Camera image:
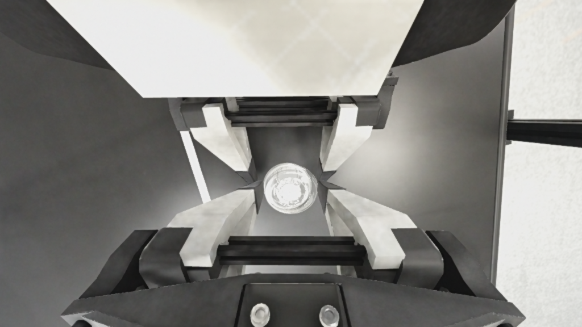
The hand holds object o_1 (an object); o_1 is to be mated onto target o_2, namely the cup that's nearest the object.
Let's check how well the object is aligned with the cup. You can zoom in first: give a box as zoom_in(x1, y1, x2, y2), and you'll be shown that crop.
zoom_in(240, 130, 340, 230)
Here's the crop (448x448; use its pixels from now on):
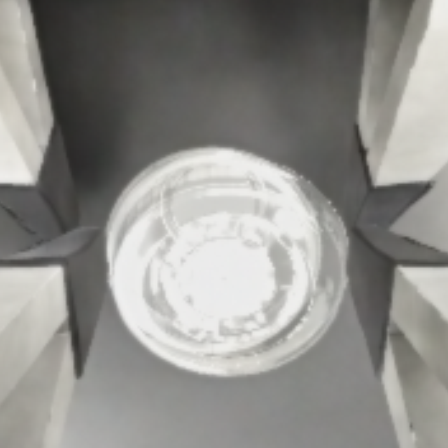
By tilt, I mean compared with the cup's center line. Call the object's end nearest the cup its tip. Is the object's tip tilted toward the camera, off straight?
Yes.
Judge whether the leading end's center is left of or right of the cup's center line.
Right
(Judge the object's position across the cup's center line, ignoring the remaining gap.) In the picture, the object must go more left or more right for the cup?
More left
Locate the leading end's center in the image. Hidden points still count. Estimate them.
[227, 265]
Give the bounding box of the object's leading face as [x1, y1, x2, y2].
[106, 154, 349, 362]
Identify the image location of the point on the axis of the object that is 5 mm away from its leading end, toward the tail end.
[227, 280]
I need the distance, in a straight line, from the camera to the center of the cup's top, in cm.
17.4 cm
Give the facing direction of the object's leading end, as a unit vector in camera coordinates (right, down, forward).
[0.00, -0.44, 0.90]
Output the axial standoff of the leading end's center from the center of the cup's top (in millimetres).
5.7
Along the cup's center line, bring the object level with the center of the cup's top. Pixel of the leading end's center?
[227, 255]
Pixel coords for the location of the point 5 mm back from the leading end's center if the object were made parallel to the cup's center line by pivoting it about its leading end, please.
[228, 275]
